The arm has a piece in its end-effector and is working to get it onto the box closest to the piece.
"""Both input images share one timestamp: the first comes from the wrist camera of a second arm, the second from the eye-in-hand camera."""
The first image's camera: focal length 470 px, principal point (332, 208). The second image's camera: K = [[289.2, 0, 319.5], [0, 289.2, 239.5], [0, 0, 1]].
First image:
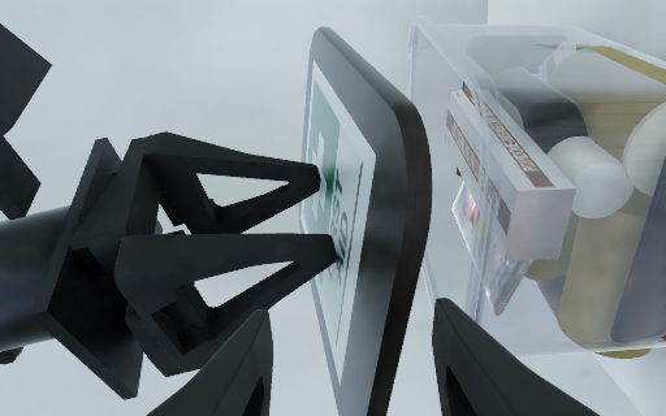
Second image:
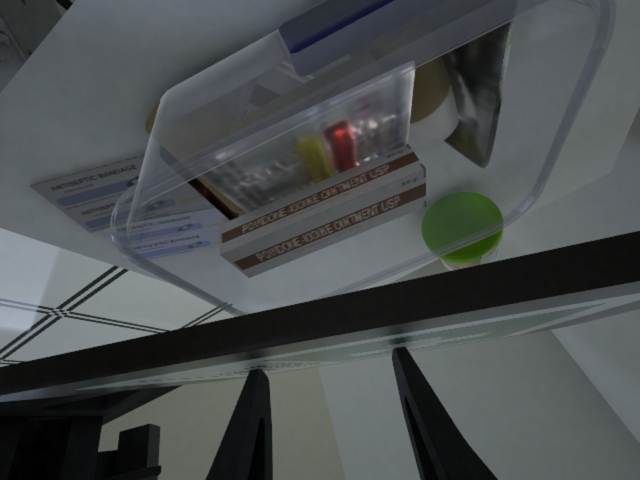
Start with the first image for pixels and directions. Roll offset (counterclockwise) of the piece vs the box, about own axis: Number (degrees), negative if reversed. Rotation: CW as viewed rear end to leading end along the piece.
1
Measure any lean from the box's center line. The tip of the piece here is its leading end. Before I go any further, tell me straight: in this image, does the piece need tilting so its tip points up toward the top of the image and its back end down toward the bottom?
Yes
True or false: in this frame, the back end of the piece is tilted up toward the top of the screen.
True
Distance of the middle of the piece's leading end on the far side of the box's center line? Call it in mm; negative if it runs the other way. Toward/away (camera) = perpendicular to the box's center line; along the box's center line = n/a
-25
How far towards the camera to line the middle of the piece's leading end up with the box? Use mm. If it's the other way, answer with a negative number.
-25
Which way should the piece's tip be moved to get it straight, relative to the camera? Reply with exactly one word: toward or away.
toward
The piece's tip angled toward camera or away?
away
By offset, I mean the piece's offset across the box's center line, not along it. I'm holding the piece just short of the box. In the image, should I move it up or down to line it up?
up
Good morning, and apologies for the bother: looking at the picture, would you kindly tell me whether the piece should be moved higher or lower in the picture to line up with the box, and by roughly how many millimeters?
Higher, by 14 mm
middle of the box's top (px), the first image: (427, 168)
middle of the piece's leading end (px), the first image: (340, 200)
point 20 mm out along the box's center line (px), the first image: (387, 169)
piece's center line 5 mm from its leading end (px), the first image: (329, 200)
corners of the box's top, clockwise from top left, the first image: (408, 8), (493, 99), (454, 406), (402, 193)
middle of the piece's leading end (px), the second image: (337, 340)
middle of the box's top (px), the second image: (367, 224)
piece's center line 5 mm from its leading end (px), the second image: (339, 354)
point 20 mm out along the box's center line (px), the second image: (384, 259)
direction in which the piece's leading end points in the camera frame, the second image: [-0.13, -0.90, 0.43]
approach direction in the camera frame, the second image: [-0.26, -0.77, 0.58]
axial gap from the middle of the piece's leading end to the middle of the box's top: 44 mm
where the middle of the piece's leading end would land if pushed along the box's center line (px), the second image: (309, 248)
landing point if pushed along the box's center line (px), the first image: (437, 197)
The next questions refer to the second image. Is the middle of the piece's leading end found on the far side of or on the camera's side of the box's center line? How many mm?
far side, 1 mm
